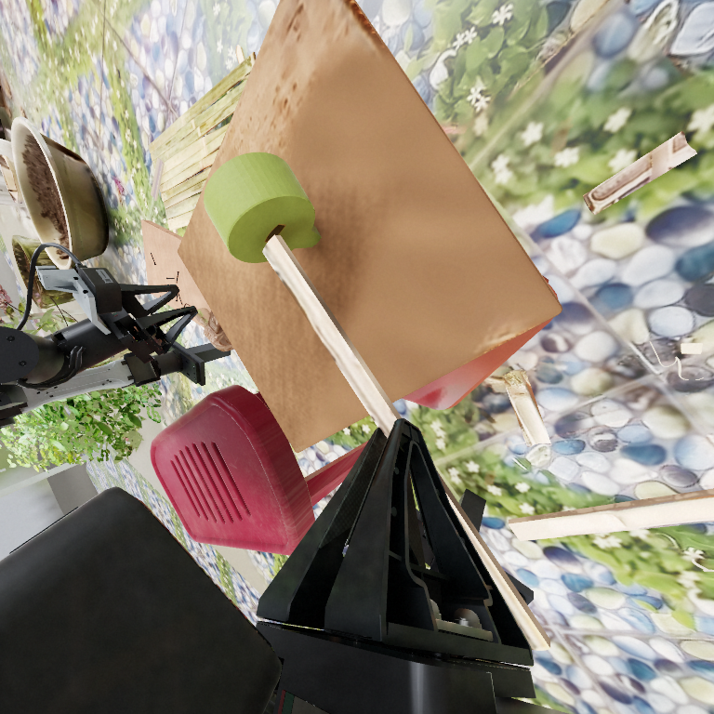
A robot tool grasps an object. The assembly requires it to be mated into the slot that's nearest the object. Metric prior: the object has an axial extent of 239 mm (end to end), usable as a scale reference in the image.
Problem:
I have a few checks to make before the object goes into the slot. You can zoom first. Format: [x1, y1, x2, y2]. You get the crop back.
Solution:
[210, 210, 320, 320]
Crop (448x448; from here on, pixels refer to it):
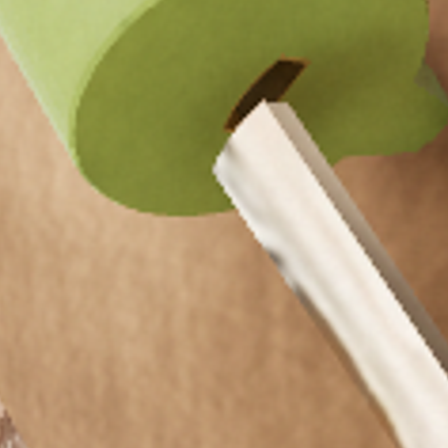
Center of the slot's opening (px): [262, 96]
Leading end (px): [246, 137]
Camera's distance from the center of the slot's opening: 16.6 cm
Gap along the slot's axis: 6 mm
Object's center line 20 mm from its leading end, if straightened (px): [322, 270]
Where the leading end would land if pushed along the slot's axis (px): [223, 98]

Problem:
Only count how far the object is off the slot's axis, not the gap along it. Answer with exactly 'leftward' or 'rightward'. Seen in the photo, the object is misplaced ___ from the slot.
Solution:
leftward

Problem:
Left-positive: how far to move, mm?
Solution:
-5 mm

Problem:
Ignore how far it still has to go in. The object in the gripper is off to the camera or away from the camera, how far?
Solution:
To the camera, 4 mm.

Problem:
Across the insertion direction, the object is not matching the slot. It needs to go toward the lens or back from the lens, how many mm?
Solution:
Back from the lens, 4 mm.

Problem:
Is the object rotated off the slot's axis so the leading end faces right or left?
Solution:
Left

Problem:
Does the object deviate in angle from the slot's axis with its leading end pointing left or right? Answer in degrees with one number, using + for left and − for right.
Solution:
3
